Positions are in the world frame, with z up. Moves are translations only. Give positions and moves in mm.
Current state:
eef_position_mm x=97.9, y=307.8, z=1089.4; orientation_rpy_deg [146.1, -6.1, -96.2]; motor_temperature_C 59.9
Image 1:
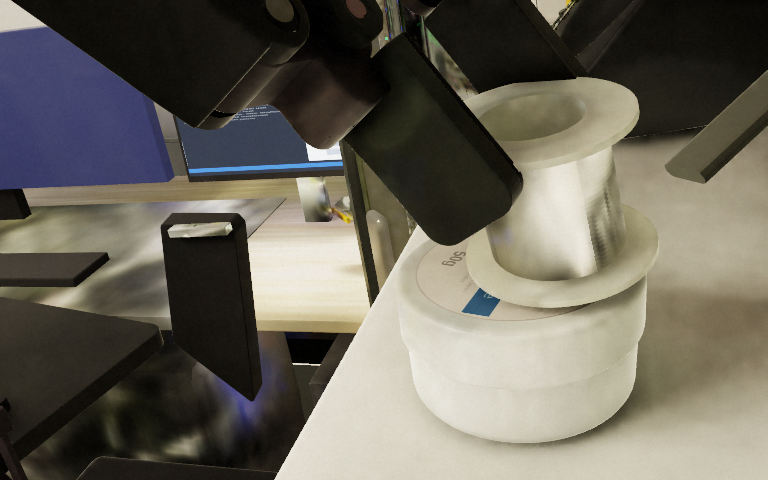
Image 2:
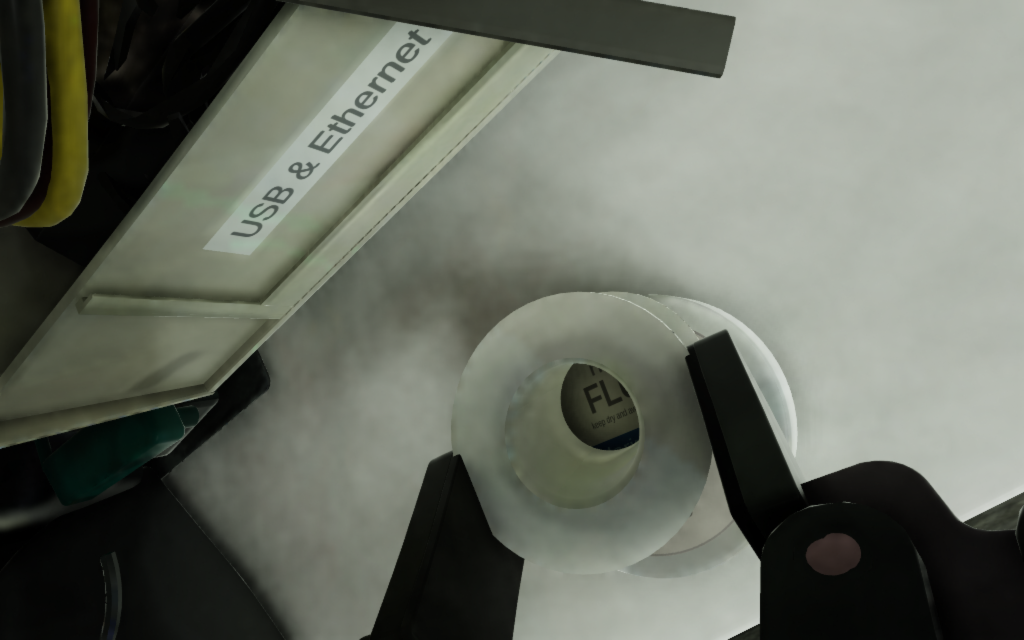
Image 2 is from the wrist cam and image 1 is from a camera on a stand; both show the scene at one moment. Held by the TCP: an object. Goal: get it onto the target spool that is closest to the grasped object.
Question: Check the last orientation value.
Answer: [146.1, -6.1, -96.2]
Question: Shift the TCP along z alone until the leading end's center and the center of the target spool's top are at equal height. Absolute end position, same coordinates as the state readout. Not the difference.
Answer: x=97.9, y=307.8, z=1085.4
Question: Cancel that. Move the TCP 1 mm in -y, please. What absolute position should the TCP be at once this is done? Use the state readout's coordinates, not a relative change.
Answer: x=97.9, y=306.8, z=1089.4
